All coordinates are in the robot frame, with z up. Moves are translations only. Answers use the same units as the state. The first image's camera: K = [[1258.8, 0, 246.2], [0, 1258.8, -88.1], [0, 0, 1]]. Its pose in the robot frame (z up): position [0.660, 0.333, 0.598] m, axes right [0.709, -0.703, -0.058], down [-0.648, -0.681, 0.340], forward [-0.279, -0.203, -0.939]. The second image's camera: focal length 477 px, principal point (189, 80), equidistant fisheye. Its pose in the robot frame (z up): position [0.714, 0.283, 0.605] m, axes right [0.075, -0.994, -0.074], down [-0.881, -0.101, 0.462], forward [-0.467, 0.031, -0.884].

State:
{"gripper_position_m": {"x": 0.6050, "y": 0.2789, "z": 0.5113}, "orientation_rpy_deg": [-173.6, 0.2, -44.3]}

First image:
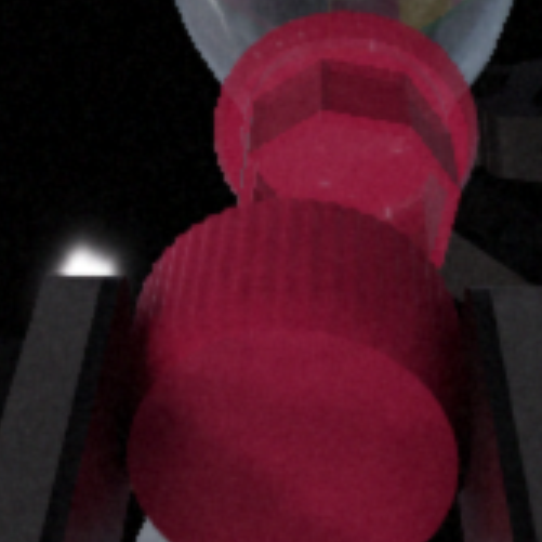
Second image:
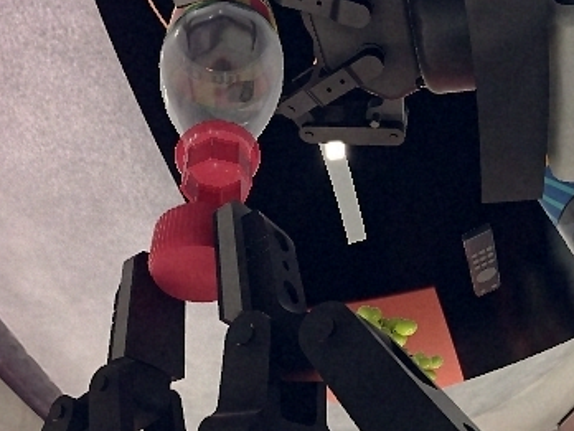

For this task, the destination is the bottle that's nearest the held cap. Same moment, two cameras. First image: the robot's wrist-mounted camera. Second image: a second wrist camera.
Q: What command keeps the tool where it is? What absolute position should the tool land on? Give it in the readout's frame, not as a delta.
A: {"x": 0.6050, "y": 0.2789, "z": 0.5113}

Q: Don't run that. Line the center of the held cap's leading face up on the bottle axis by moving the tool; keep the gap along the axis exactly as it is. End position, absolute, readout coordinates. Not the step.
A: {"x": 0.6087, "y": 0.2754, "z": 0.5113}
